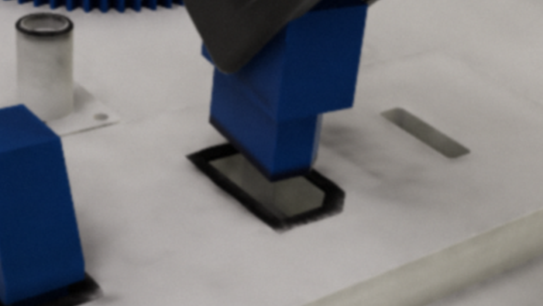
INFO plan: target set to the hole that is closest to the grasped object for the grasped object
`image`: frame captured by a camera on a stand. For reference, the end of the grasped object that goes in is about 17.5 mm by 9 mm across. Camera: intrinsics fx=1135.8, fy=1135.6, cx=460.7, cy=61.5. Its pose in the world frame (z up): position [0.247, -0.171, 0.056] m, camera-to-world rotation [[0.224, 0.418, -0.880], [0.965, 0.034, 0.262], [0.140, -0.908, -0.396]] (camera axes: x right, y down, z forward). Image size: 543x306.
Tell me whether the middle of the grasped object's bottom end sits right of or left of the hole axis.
left

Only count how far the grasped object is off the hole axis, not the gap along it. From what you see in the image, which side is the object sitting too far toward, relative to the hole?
The left

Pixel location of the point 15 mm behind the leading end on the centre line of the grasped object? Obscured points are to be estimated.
(279, 47)

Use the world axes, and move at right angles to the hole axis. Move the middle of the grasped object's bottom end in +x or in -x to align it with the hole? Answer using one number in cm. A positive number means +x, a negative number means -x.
0.21

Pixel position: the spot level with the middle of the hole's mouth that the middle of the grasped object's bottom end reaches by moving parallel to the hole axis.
(265, 171)

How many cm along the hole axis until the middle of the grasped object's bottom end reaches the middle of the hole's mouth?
0.41 cm

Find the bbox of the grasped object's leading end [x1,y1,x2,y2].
[209, 115, 315, 181]

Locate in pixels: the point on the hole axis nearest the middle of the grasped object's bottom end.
(273, 153)

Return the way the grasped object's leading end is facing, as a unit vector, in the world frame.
[-0.02, -0.03, -1.00]

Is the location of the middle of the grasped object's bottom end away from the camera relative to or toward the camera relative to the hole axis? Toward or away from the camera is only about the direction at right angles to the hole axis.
away

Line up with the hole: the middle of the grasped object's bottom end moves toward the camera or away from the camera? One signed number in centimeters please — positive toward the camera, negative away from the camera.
0.21

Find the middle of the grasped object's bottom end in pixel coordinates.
(267, 145)

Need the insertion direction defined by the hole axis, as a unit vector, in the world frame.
[0.00, 0.00, -1.00]

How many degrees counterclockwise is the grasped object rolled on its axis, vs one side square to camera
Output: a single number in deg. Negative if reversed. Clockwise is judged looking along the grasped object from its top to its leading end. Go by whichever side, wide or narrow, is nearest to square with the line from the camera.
33

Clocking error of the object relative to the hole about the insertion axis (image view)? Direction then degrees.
CW 5 deg

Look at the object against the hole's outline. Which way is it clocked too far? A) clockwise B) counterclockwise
A

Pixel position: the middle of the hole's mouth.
(271, 178)

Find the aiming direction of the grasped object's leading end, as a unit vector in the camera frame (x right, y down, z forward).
[-0.17, 0.90, 0.40]
